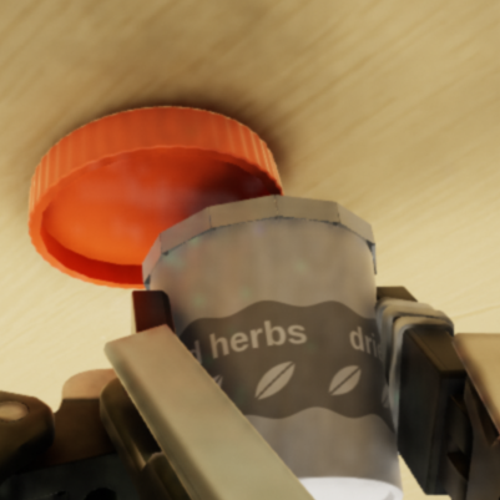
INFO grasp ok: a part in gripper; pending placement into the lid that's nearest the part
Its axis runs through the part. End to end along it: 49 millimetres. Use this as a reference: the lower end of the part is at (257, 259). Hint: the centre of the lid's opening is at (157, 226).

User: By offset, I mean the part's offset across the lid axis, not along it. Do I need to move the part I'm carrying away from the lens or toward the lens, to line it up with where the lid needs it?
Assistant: I need to move it toward the lens.
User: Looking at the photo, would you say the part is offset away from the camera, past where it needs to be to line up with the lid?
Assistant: Yes
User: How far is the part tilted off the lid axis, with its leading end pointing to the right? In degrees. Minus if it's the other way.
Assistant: 1
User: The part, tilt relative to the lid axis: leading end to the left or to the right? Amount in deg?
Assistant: right, 1 degree
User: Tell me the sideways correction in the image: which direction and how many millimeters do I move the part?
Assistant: Left, 18.7 mm
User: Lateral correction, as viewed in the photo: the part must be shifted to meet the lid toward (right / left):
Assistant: Left
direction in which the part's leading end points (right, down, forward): [-0.04, -0.86, 0.50]
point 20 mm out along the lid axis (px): (166, 314)
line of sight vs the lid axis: 57 degrees
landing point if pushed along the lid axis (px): (251, 224)
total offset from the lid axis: 19.2 mm
